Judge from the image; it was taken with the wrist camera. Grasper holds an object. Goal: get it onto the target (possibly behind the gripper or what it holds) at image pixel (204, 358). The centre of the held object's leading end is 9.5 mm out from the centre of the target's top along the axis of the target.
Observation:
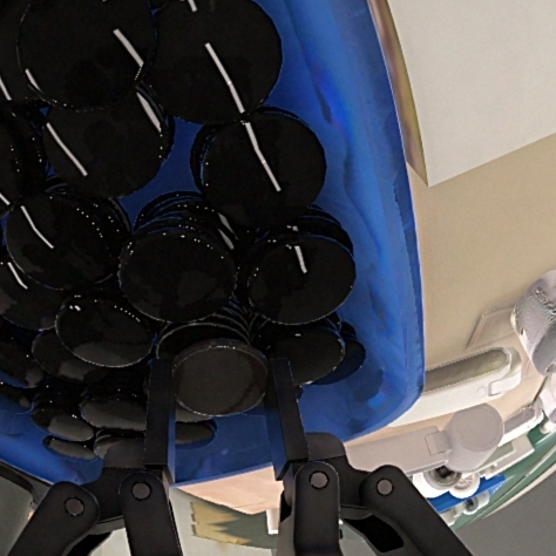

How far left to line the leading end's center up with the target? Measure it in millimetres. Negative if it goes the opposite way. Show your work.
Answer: Leading end at (219, 377), target at (204, 358)
Gap along the axis ≈ 9.5 mm
Pushed straight on, it lands at (218, 357)
Its miss has a component of 14.2 px right
Scale that way ≈ 2.7 px/mm
Offset = 14.2 / 2.7 = 5.3 mm
Final answer: 5.3

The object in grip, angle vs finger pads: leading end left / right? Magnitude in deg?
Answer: Hard to tell from this view: probably between 18° left and 10° right. I'd look again from closer, or from another side.

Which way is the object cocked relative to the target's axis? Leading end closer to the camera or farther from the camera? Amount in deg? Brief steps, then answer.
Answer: Leading end at (219, 377)
10 mm back along its center line: (221, 398)
If it were straight, that would be at (221, 401)
The difference has a component of 3.0 px closer to the camera
At about 1.5 px/mm, that's 3.0 / 1.5 = 2.0 mm
Its back end leans asin(2.0 / 10) = 12° that way, so its leading end points farther from the camera
Final answer: Farther, 12°

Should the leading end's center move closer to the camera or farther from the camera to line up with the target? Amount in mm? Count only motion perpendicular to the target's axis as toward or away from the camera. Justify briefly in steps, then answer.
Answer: Leading end at (219, 377), target at (204, 358)
Gap along the axis ≈ 9.5 mm
Pushed straight on, it lands at (218, 357)
Its miss has a component of 0.6 px closer to the camera
Scale that way ≈ 1.63 px/mm
Offset = 0.6 / 1.63 = 0.4 mm
Final answer: Farther, 0.4 mm
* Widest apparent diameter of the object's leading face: 103 px
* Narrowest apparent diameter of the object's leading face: 73 px
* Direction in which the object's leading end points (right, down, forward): [-0.10, -0.40, 0.91]
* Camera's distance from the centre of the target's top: 13.5 cm
